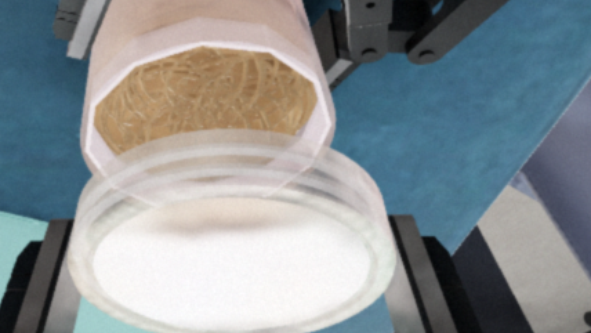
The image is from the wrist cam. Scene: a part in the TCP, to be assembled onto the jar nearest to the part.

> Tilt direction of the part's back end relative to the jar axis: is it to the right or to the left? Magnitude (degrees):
left, 6.3 deg
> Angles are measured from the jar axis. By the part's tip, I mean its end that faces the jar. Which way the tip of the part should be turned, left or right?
It should be turned to the left.
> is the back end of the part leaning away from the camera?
yes
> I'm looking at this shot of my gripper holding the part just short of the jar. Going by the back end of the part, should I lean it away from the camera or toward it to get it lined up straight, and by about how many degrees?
Toward the camera, 2.4°
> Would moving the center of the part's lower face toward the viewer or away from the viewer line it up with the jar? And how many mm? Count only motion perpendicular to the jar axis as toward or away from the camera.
toward, 5.3 mm
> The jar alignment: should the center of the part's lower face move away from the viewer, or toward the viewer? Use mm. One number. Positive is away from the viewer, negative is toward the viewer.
-5.3
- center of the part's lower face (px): (229, 225)
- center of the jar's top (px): (205, 138)
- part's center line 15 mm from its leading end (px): (230, 279)
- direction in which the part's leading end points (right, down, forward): [0.01, -0.67, 0.74]
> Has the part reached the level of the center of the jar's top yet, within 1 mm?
no
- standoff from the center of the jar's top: 28.0 mm
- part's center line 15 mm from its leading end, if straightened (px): (236, 277)
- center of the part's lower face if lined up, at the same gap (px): (215, 216)
